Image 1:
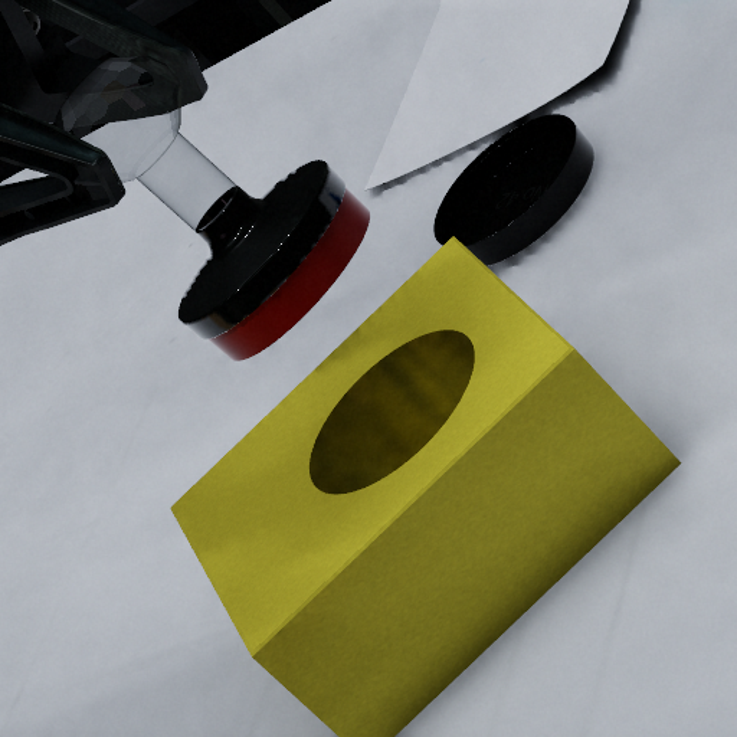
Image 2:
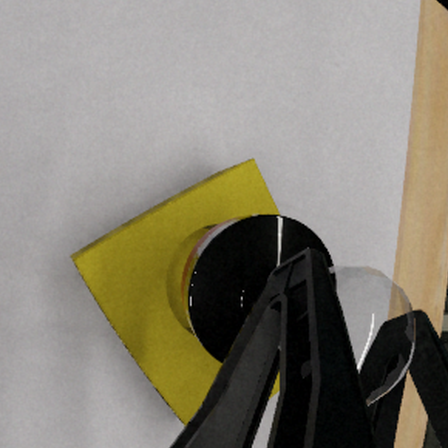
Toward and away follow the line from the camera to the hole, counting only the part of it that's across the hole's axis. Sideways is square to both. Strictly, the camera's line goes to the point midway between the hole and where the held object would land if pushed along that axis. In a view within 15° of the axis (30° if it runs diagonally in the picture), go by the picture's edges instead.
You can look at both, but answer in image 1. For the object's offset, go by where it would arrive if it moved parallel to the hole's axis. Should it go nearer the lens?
Yes
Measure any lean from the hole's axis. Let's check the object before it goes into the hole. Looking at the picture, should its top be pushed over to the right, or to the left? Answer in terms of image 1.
Right
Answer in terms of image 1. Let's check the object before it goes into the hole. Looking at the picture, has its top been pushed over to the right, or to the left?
Left
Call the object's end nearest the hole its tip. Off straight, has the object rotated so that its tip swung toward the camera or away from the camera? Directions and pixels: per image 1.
Toward the camera
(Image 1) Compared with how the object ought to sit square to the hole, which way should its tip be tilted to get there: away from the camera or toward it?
Away from the camera
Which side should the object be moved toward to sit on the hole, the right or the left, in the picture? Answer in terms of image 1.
left
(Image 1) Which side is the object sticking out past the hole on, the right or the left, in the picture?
right
